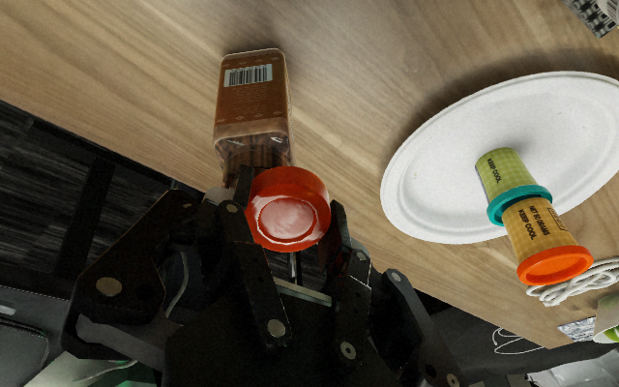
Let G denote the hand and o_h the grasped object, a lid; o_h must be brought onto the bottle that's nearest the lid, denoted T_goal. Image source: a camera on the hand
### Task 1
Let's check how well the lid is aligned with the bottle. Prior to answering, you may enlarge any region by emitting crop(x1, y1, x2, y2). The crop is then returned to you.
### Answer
crop(170, 70, 420, 320)
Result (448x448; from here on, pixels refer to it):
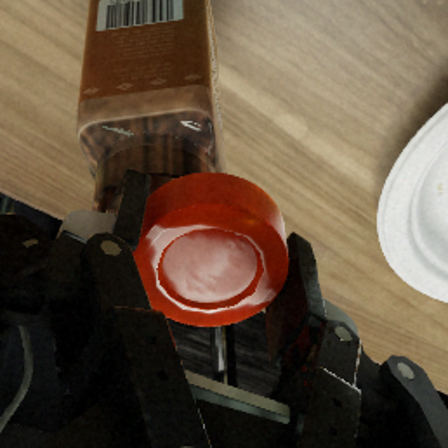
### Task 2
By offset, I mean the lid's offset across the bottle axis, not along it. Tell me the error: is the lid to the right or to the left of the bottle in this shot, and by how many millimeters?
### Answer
To the right, 15.8 millimeters
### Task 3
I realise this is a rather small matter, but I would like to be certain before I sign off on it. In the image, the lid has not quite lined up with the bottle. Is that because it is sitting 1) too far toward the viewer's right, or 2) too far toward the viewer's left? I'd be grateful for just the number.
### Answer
1
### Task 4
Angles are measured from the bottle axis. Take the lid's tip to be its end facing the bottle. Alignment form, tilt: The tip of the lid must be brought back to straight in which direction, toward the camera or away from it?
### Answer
The tip must be brought back 17° toward the camera.
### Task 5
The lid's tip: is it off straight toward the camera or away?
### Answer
Away, by 17°.
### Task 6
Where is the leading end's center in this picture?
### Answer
(209, 236)
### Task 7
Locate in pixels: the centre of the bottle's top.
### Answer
(155, 214)
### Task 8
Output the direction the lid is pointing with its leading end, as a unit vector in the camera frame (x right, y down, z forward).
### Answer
[-0.06, -0.57, 0.82]
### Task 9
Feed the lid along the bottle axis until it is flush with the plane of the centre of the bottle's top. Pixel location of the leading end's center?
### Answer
(208, 212)
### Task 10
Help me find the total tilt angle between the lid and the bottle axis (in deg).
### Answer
17
